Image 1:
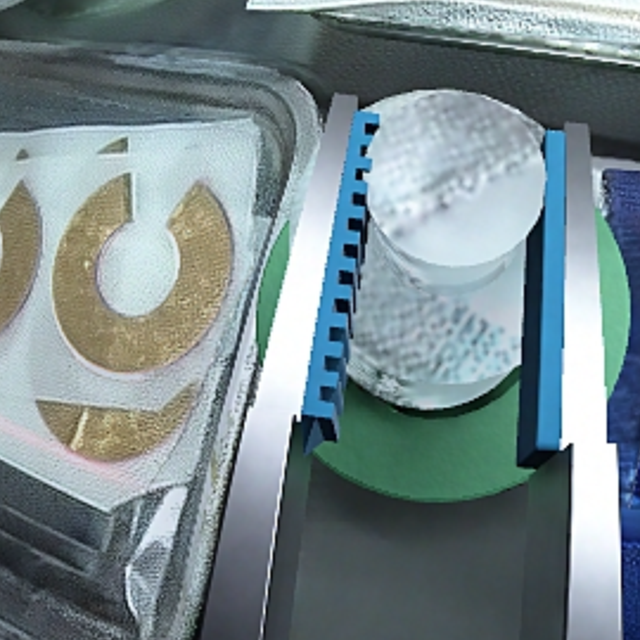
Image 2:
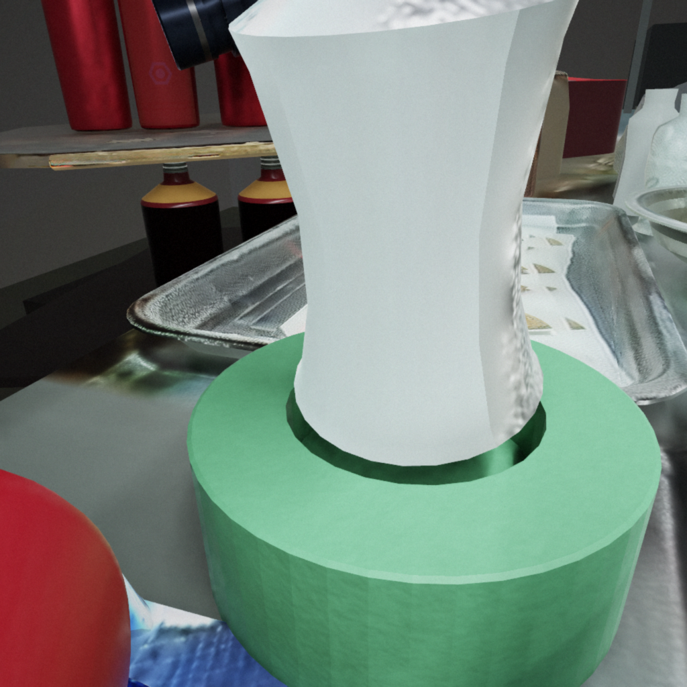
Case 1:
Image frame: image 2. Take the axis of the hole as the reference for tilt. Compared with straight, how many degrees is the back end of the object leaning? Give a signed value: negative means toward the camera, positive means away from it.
-13.1°
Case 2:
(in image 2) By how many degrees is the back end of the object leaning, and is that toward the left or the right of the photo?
3.6°, toward the left.
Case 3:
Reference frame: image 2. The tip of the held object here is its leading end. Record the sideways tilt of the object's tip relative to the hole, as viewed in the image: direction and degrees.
Right, 3.6°
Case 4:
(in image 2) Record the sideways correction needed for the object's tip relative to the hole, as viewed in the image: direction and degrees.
Left, 3.6°
